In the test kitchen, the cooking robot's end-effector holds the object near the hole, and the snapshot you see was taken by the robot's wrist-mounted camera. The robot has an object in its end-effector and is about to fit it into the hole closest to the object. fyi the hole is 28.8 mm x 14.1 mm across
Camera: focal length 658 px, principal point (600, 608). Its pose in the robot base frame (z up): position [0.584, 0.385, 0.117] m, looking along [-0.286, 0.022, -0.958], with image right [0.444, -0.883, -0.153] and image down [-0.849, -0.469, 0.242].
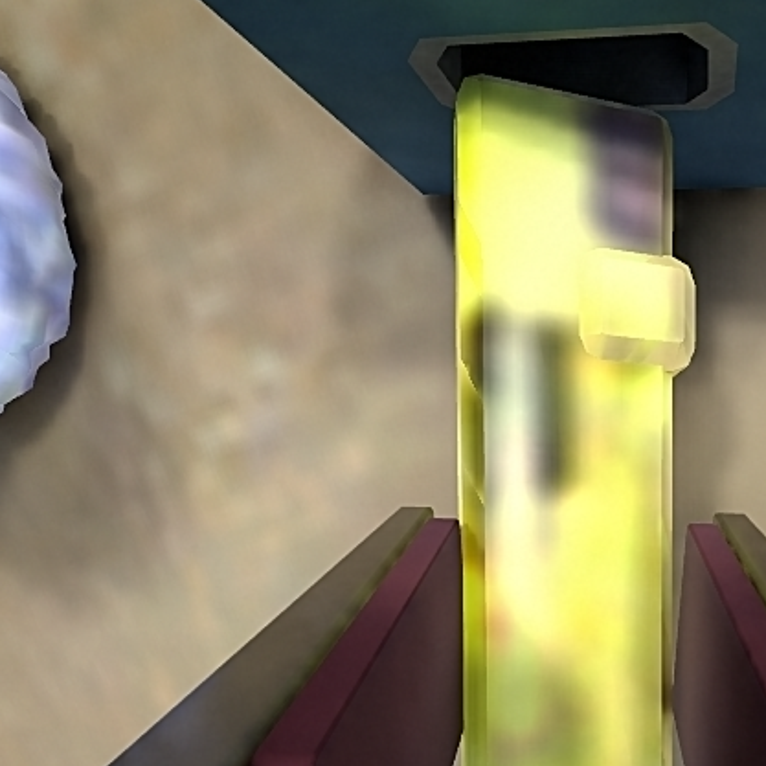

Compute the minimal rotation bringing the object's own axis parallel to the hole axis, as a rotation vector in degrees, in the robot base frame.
[5, -10, -4]

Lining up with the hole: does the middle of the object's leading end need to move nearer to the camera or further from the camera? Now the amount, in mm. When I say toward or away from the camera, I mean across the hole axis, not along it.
2 mm nearer

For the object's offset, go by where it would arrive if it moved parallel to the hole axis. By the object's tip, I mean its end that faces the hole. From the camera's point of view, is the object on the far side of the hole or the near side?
The far side

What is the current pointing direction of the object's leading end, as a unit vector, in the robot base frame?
[0.86, 0.47, -0.20]

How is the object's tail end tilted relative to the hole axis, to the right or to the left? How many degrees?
1 degree right

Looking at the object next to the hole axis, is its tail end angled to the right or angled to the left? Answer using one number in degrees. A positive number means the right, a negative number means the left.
+1

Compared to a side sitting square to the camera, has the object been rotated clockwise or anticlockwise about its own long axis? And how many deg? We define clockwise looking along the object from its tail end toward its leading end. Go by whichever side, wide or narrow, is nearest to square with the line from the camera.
14 degrees clockwise

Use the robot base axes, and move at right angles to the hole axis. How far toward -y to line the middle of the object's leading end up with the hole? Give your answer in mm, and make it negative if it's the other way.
+1

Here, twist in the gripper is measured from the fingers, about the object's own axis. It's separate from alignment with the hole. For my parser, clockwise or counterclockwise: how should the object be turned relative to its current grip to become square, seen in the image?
counterclockwise

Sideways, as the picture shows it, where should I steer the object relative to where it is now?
Further right

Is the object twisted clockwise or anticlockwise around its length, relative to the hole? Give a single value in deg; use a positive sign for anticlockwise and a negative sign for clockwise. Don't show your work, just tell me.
-25

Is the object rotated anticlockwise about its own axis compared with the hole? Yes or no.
No

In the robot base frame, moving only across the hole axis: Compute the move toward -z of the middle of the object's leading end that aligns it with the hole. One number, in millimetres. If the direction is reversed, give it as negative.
-2

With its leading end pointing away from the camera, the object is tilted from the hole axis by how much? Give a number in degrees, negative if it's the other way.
+12

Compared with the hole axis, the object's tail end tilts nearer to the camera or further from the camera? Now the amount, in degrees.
12 degrees nearer
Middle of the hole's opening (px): (575, 76)
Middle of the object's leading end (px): (564, 109)
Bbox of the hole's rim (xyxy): [436, 33, 708, 111]
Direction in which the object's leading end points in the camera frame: [0.00, -1.00, -0.04]
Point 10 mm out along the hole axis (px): (573, 179)
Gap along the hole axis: 2 mm
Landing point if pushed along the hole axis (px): (564, 87)
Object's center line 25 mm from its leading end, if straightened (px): (560, 343)
